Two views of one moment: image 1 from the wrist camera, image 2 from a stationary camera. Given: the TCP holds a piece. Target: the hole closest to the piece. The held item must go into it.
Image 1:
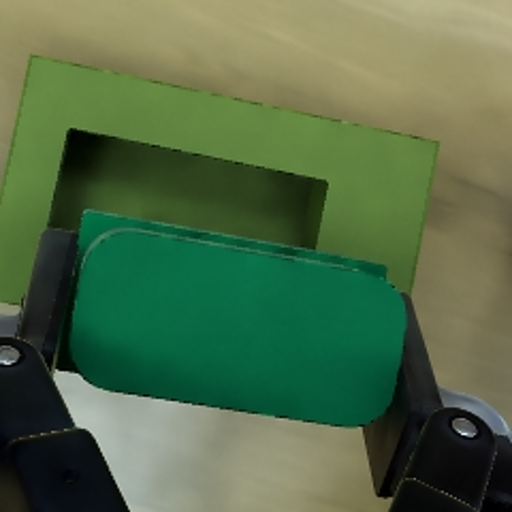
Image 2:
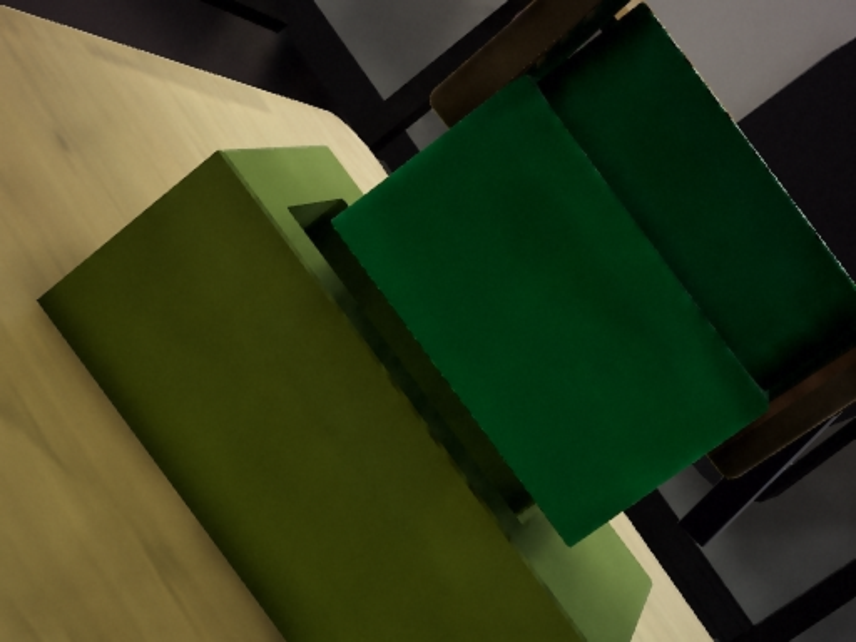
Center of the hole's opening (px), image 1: [186, 222]
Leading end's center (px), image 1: [202, 296]
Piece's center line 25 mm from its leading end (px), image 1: [217, 309]
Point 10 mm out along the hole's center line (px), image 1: [190, 225]
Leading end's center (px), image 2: [465, 371]
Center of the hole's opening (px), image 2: [428, 353]
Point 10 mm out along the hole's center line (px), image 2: [473, 319]
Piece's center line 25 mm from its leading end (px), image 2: [588, 281]
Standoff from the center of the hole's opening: 7.4 mm
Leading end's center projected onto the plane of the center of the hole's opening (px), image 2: [430, 398]
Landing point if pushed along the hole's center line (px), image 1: [199, 292]
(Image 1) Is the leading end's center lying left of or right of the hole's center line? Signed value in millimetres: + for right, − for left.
+3.2
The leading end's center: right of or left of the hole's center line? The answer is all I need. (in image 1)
Right
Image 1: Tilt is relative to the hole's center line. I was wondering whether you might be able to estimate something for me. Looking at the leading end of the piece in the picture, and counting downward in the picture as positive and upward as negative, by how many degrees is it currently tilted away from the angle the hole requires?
+2°
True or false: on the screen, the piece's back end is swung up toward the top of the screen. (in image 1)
True
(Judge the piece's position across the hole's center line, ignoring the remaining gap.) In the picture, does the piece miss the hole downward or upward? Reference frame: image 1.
It misses downward in the picture.
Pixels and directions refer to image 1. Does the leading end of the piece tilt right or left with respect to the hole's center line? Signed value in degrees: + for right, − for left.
-1
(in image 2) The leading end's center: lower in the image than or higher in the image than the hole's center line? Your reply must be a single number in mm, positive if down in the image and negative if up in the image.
+6.1
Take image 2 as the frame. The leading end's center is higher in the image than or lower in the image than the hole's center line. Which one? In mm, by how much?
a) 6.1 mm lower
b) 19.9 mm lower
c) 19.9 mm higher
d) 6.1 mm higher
a
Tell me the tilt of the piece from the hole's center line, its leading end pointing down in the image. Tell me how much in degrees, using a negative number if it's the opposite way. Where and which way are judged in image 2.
-1
